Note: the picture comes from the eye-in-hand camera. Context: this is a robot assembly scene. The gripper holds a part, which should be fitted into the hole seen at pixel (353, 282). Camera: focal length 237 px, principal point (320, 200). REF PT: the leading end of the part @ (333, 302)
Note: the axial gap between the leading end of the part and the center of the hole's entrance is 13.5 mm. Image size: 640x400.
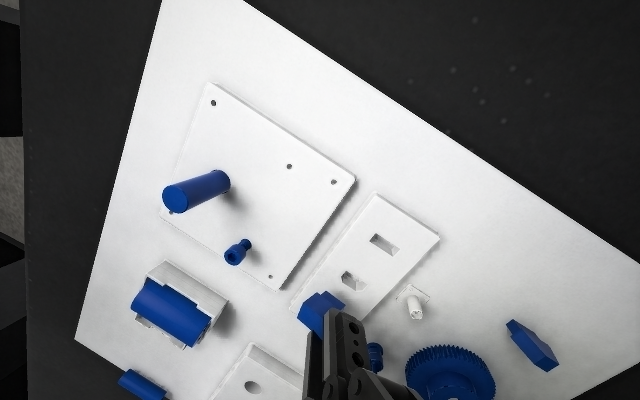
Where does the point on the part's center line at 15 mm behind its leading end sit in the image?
(322, 312)
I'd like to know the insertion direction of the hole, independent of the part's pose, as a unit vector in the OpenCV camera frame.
[0.18, -0.30, 0.93]
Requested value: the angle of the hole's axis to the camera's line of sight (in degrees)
36.9
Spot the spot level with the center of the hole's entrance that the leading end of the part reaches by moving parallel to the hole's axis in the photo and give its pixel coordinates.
(335, 289)
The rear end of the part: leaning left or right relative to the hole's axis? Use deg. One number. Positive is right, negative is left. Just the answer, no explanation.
-21.3
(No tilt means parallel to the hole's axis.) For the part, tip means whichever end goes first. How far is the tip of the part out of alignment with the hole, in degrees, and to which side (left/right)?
21.3 degrees, right
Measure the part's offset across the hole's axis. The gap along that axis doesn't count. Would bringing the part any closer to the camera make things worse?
No
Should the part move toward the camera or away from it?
toward
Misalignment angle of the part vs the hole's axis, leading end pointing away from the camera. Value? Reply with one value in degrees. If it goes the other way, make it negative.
11.0
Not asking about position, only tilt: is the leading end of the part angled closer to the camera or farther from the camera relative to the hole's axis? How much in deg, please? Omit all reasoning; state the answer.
11.0 deg farther
